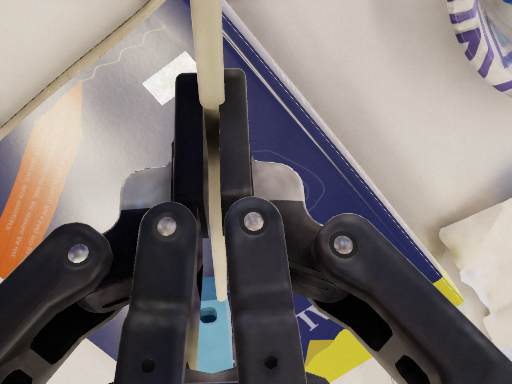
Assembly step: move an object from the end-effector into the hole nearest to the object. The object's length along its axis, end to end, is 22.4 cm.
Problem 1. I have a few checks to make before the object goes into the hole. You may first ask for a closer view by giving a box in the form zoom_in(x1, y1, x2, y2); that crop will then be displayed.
zoom_in(180, 260, 280, 360)
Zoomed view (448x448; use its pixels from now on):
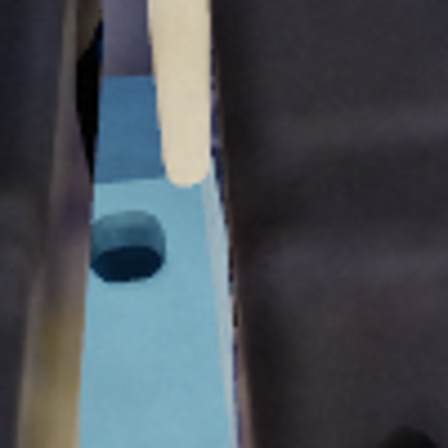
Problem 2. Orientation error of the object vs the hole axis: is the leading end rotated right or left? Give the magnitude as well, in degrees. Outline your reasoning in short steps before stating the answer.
Leading end at x=187, y=171
30 mm back along its center line: x=180, y=58
If it were straight, that would be at x=188, y=66
The difference has a component of 7.6 px left
At about 11.27 px/mm, that's 7.6 / 11.27 = 0.7 mm
Its rear end leans asin(0.7 / 30) = 1° that way, so its leading end points right
=> Right, 1°
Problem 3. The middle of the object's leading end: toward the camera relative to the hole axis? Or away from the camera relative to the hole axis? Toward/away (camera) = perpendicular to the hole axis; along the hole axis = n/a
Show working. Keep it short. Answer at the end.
Leading end at x=187, y=171, hole at x=126, y=246
Gap along the axis ≈ 31.5 mm
Pushed straight in, it lands at x=186, y=262
Its miss has a component of 17.9 px toward the camera
Scale that way ≈ 9.02 px/mm
Offset = 17.9 / 9.02 = 2.0 mm
=> Toward
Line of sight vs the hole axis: 16°
